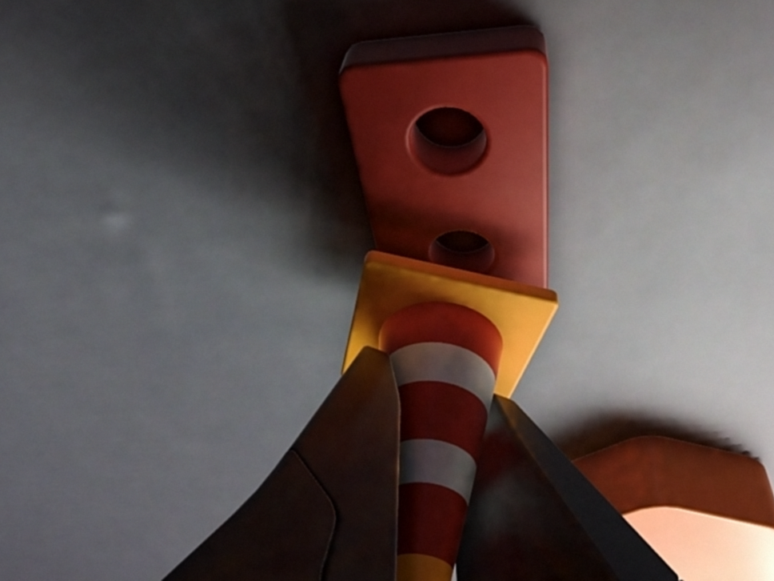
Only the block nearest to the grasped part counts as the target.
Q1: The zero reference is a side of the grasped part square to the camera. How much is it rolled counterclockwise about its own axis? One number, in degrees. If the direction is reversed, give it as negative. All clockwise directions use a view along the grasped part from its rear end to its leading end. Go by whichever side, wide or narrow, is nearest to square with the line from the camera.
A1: -10
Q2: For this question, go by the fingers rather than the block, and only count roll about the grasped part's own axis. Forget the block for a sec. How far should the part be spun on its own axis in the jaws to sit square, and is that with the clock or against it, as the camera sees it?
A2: 13 degrees with the clock
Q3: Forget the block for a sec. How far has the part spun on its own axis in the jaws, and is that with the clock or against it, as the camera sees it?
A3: 13 degrees against the clock
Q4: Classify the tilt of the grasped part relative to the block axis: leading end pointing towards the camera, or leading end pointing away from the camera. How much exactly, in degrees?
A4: away, 1°
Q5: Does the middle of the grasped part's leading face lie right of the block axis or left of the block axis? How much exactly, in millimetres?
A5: left, 0.6 mm
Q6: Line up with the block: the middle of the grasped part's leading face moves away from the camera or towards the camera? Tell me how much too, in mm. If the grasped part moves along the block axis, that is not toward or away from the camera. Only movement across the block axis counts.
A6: towards, 21.2 mm
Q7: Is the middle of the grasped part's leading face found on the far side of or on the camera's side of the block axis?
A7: far side
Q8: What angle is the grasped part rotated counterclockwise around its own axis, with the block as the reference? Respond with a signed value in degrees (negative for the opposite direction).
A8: -20
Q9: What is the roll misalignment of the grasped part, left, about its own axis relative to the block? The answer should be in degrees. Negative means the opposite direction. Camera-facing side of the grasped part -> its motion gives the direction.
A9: -20
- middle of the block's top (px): [455, 204]
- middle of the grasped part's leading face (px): [441, 332]
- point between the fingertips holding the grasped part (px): [434, 390]
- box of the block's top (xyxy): [331, 46, 551, 312]
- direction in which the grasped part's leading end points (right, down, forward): [0.11, -0.68, 0.72]
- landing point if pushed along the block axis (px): [443, 307]
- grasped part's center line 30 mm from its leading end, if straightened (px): [426, 515]
